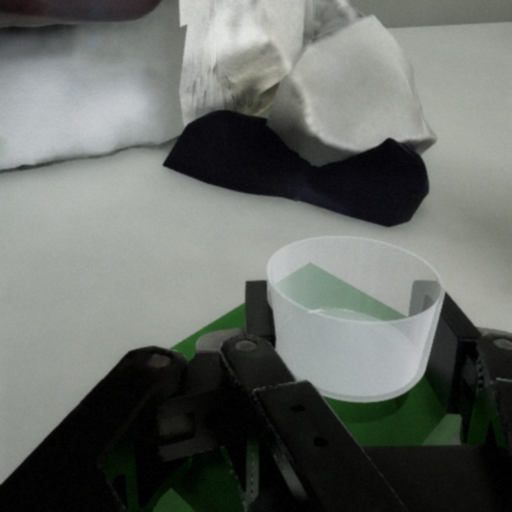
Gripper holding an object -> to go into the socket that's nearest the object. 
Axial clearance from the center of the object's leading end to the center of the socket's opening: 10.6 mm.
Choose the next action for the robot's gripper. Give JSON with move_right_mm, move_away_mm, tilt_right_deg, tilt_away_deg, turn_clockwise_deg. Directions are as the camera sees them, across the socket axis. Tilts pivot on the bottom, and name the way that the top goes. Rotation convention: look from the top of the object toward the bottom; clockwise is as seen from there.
{"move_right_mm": -2.4, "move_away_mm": 6.6, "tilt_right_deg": 6, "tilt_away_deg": -4, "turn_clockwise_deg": 0}
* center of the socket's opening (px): (334,362)
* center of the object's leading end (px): (344,353)
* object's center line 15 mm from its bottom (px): (349,310)
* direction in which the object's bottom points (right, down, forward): [-0.01, 0.87, 0.49]
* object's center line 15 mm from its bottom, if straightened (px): (354,313)
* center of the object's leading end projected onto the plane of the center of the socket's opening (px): (338,379)
